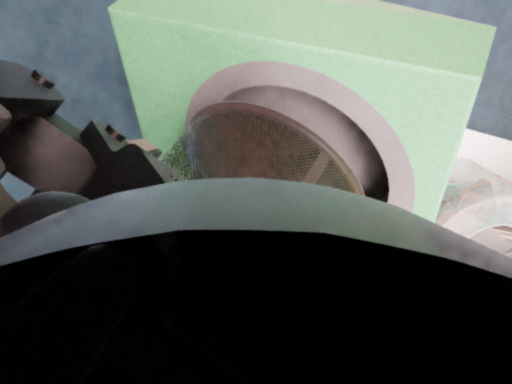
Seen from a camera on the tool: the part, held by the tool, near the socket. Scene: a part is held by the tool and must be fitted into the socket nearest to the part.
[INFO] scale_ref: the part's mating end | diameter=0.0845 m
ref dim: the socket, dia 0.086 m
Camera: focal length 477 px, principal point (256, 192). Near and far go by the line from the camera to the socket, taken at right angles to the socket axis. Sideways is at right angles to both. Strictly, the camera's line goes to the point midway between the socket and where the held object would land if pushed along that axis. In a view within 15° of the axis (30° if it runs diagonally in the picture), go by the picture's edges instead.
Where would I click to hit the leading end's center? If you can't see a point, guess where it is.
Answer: (272, 184)
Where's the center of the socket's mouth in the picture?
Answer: (289, 172)
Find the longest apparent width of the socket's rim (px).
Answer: 200
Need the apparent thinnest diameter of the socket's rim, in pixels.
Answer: 137
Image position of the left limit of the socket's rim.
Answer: (207, 120)
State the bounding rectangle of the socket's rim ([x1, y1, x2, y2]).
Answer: [204, 85, 388, 242]
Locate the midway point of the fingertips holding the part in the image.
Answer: (237, 250)
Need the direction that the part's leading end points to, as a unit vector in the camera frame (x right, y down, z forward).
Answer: [0.50, -0.69, 0.52]
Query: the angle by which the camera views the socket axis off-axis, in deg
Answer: 47
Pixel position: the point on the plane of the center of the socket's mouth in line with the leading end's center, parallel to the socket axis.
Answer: (285, 163)
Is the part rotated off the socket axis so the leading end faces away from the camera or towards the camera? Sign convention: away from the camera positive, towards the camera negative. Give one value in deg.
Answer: -7
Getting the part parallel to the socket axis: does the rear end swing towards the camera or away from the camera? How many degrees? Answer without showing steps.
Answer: 7° towards
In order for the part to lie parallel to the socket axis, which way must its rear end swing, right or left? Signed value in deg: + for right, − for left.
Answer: 2
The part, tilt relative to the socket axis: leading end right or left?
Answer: Right
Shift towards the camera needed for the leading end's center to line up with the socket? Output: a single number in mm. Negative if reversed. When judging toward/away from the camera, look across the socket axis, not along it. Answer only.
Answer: -3.7
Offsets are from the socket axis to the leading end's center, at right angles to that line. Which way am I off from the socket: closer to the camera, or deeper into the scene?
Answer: Closer to the camera.
